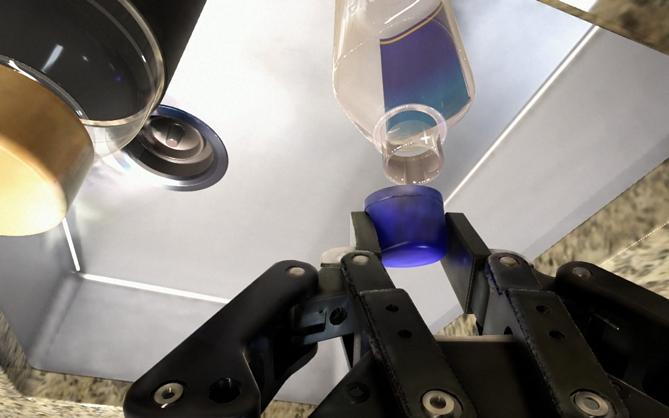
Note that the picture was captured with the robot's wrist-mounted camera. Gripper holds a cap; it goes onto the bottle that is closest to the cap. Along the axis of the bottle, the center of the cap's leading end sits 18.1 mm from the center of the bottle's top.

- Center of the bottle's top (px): (413, 165)
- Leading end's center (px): (402, 201)
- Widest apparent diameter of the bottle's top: 61 px
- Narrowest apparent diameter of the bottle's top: 43 px
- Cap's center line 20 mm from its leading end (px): (406, 250)
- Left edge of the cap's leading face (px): (363, 205)
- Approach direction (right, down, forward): [0.02, -0.77, 0.63]
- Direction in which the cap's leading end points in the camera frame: [-0.02, -0.92, 0.39]
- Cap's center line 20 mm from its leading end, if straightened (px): (406, 243)
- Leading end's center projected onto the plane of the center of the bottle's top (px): (399, 168)
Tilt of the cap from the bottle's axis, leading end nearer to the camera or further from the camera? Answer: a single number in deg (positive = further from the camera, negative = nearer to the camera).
-17
